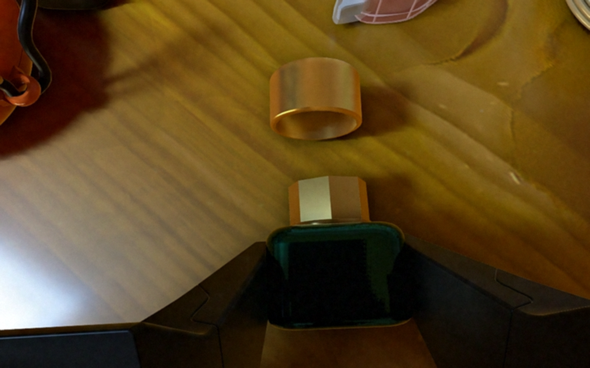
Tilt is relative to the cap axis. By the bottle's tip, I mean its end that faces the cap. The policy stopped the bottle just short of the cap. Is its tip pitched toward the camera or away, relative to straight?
Its tip is pitched away from the camera.
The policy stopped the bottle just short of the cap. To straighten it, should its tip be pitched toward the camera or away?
Its tip should be pitched toward the camera.
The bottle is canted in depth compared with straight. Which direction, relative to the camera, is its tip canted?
Away from the camera
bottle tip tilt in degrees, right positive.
-1.6
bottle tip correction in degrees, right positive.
1.6
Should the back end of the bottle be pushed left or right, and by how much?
Left, 1.6°
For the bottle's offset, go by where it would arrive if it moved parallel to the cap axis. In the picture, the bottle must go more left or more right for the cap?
More left
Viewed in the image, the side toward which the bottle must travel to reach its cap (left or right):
Left
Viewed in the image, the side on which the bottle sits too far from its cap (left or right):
Right
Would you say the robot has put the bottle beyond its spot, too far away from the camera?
Yes
